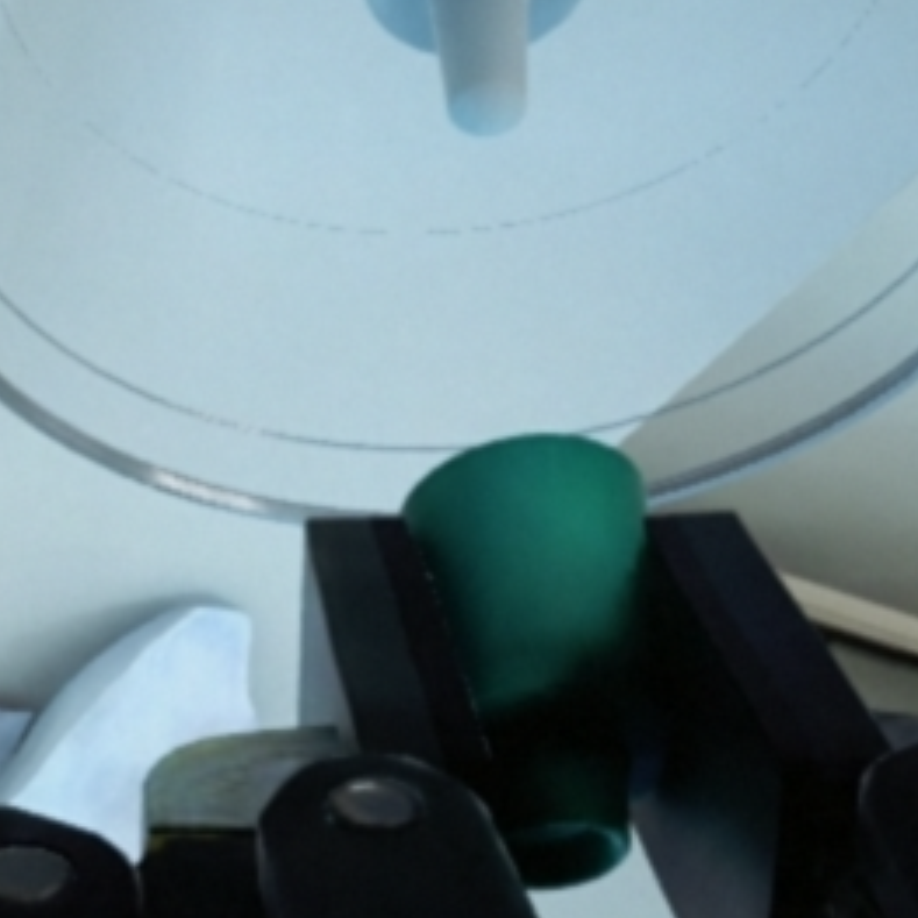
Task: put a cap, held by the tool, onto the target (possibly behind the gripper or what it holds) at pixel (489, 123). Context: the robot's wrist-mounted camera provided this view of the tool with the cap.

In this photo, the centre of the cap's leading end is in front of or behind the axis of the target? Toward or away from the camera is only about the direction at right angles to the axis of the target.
behind
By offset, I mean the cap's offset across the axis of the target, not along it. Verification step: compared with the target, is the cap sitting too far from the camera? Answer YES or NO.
YES
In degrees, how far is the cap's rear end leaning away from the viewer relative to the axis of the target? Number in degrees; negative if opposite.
1
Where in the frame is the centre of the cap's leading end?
(518, 502)
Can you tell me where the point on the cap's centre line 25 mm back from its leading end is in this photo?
(548, 821)
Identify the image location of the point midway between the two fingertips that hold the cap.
(512, 645)
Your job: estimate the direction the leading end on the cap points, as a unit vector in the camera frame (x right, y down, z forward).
[0.02, -0.81, 0.58]
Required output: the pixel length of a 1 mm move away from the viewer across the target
9.4
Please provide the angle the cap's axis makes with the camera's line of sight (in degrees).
55°
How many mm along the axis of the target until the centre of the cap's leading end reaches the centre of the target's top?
29.8 mm
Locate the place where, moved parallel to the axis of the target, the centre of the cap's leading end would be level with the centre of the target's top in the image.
(487, 188)
